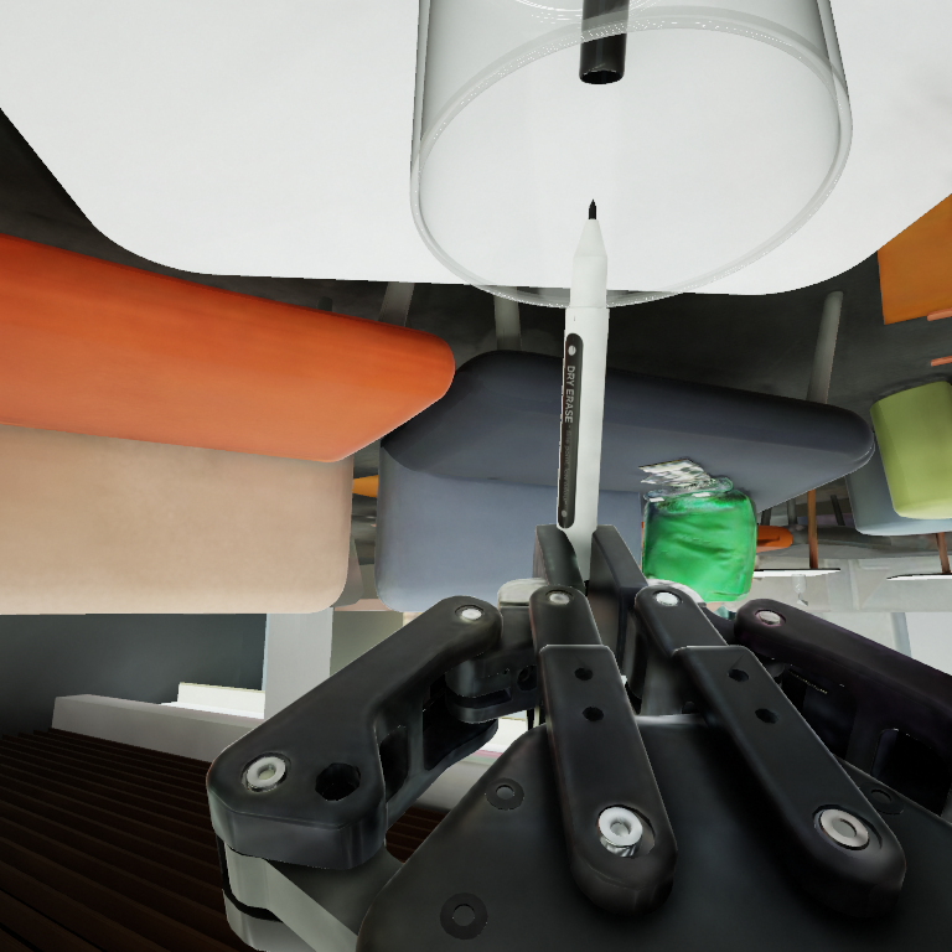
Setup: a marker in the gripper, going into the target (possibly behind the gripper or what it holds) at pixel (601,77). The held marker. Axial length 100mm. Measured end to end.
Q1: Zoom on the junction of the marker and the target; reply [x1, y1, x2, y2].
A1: [430, 10, 760, 340]
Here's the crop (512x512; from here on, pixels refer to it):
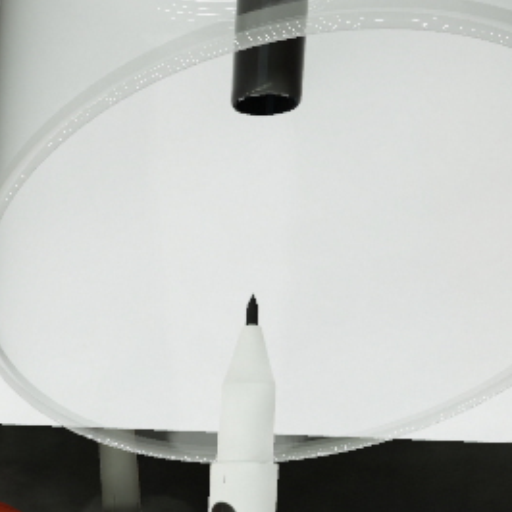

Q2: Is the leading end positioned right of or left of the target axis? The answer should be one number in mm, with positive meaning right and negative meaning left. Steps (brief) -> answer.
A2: Leading end at [253, 292], target at [265, 104]
Gap along the axis ≈ 25.4 mm
Pushed straight in, it lands at [263, 105]
Its miss has a component of 1.9 px left
Scale that way ≈ 6.91 px/mm
Offset = 1.9 / 6.91 = 0.3 mm
=> -0.3

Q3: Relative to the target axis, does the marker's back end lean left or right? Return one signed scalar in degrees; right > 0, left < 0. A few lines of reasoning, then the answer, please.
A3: Leading end at [253, 292]
20 mm back along its center line: [246, 426]
If it were straight, that would be at [245, 427]
The difference has a component of 0.7 px right
At about 6.35 px/mm, that's 0.7 / 6.35 = 0.1 mm
Its back end leans asin(0.1 / 20) = 0° that way
=> 0

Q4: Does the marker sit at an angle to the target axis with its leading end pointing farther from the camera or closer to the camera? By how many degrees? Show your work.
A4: If it were straight, the marker would be seen about 82° from end-on
It's seen about 77° from end-on
Its back end leans 82 - 77 = 5° closer to the camera, so its leading end points farther from the camera
=> Farther, 5°
